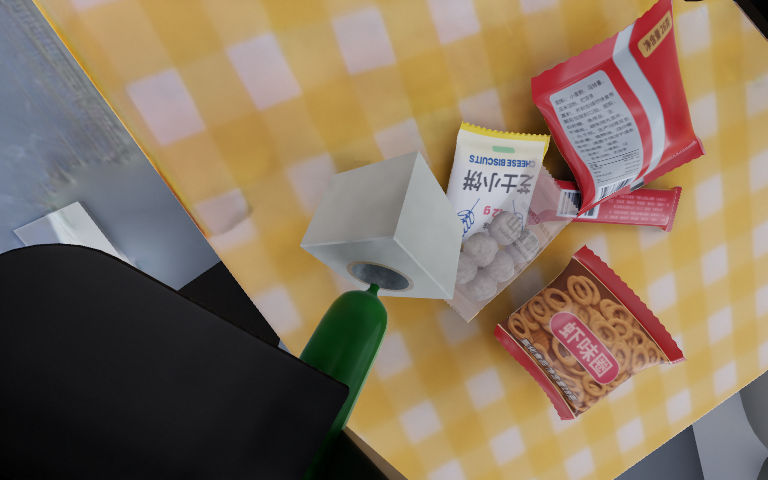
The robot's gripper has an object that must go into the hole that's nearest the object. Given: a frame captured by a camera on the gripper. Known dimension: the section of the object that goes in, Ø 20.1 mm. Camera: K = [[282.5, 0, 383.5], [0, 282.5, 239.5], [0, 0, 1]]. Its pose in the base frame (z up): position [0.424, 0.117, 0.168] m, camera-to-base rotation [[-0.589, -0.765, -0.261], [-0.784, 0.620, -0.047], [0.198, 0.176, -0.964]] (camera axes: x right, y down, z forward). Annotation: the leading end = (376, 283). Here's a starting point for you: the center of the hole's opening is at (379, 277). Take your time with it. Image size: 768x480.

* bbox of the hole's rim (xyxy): [351, 263, 408, 289]
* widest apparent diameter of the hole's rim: 60 px
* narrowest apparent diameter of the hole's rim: 21 px
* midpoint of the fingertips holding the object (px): (295, 421)
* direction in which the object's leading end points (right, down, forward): [0.42, -0.78, 0.47]
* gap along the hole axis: 3.9 mm
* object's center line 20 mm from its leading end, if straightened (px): (359, 340)
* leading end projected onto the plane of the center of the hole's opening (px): (379, 273)
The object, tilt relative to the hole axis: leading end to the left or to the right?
right
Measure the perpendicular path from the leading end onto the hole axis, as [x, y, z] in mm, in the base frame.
[-2.3, 0.9, -2.9]
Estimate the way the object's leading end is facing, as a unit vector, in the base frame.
[0.22, -0.83, -0.50]
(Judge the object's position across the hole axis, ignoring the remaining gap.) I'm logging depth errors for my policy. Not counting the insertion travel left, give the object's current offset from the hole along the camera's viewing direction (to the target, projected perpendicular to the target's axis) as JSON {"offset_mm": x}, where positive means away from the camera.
{"offset_mm": -3.8}
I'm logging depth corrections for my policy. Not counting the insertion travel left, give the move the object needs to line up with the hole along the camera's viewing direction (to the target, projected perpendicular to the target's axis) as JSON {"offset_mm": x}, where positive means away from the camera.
{"offset_mm": 3.8}
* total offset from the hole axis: 3.9 mm
